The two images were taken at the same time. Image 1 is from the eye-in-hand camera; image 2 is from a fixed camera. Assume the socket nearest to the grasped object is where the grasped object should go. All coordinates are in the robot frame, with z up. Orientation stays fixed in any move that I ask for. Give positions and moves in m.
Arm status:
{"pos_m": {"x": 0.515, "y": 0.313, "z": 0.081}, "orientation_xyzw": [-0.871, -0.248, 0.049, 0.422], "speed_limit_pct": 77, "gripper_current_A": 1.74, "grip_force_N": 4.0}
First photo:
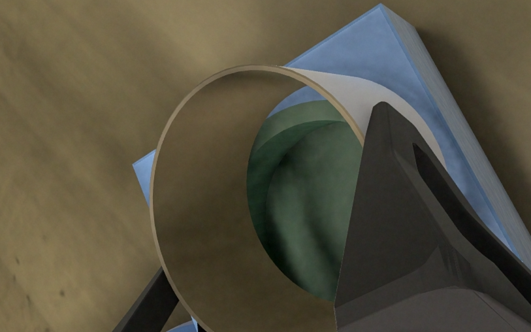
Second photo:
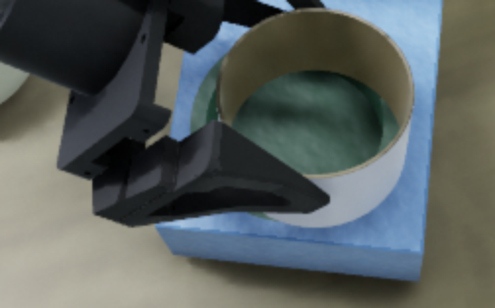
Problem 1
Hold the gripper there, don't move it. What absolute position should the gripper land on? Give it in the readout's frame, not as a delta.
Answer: {"x": 0.515, "y": 0.313, "z": 0.081}
